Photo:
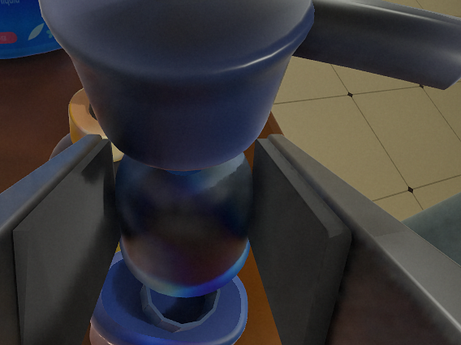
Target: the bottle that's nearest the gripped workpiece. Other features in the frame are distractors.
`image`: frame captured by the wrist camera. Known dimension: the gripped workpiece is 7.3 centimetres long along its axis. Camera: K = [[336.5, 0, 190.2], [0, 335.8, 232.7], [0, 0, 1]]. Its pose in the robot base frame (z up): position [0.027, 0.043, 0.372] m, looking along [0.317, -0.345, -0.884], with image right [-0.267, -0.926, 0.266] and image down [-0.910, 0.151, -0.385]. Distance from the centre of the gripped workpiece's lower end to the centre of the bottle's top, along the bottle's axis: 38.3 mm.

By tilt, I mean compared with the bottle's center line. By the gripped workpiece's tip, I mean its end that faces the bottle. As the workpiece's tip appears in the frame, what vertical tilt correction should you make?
Tip tilted up
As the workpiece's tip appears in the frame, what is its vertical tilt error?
Tip tilted down
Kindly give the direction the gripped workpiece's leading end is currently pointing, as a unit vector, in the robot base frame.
[-0.11, -0.24, -0.97]
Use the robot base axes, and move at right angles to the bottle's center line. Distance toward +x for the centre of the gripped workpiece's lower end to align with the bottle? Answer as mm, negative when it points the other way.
-10.0
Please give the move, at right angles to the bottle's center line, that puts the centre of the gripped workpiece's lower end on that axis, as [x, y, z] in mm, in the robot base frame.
[-10.0, -7.1, 0.0]
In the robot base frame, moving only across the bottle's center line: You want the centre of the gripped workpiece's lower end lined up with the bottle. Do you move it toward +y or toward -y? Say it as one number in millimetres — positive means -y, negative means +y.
7.1
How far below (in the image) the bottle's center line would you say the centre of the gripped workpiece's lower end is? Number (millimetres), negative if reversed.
-7.7
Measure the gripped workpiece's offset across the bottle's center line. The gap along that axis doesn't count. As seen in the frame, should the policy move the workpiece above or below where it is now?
Below
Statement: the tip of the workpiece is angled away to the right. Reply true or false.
true
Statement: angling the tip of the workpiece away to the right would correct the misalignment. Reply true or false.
false
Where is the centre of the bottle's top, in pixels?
(184, 287)
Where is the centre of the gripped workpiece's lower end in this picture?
(185, 232)
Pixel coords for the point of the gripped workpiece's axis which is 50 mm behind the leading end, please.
(182, 114)
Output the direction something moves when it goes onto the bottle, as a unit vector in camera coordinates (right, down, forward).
[-0.27, 0.39, 0.88]
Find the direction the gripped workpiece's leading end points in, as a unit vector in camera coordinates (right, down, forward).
[-0.01, 0.43, 0.90]
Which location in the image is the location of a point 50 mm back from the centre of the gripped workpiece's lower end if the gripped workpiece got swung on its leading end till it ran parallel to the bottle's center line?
(253, 129)
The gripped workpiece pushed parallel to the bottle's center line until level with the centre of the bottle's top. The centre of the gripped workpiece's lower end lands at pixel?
(162, 268)
